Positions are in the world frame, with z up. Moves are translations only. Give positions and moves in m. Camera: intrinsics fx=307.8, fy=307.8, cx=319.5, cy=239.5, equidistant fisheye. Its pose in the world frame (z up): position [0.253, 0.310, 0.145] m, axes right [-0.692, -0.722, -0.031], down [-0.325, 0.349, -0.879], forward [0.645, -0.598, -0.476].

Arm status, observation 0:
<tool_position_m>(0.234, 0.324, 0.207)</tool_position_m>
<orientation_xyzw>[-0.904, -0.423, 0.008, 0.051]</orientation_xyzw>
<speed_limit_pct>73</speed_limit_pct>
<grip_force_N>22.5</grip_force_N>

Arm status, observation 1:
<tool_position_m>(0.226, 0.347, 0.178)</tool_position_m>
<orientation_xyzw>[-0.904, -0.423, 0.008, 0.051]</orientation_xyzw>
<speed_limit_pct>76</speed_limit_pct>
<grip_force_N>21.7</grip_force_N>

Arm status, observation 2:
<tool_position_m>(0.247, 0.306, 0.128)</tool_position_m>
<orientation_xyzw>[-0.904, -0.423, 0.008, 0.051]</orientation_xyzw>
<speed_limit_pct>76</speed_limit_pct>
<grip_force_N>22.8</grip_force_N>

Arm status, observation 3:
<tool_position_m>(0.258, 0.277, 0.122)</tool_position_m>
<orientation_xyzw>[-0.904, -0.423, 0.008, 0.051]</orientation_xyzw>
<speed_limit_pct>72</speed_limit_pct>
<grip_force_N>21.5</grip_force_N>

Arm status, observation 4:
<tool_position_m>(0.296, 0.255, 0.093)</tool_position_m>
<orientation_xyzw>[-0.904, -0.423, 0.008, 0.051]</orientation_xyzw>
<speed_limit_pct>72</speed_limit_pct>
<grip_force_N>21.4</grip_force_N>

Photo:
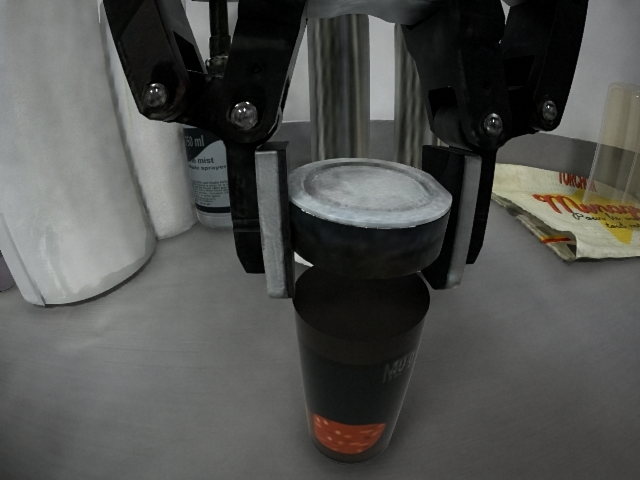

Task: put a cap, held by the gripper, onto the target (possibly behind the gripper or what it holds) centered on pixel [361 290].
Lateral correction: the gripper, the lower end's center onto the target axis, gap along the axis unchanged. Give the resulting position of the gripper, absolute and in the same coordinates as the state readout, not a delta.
(0.296, 0.255, 0.093)
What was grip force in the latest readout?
21.4 N
